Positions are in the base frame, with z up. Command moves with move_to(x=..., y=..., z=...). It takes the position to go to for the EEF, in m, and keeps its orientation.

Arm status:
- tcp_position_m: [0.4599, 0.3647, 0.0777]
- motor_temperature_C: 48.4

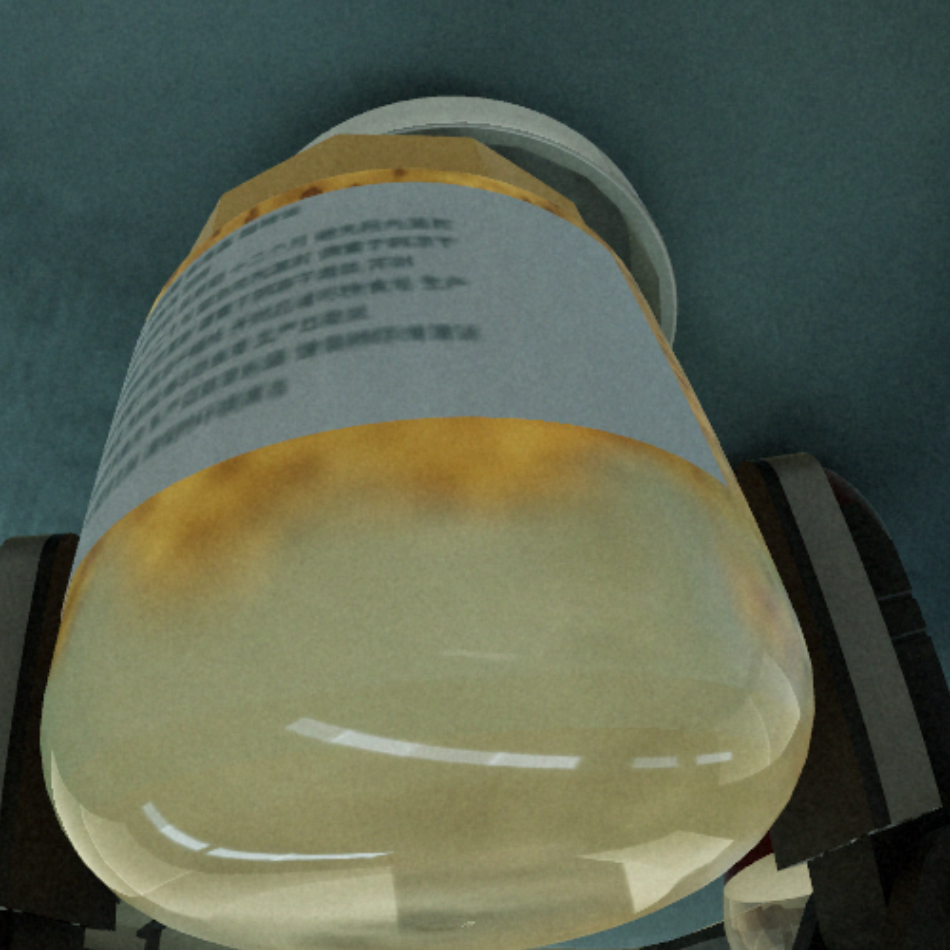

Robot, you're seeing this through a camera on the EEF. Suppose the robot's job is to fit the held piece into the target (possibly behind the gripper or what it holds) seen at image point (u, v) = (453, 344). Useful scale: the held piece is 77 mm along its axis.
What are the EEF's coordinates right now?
[0.4599, 0.3647, 0.0777]
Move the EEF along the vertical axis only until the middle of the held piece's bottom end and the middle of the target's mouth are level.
move_to(x=0.4599, y=0.3647, z=0.0719)
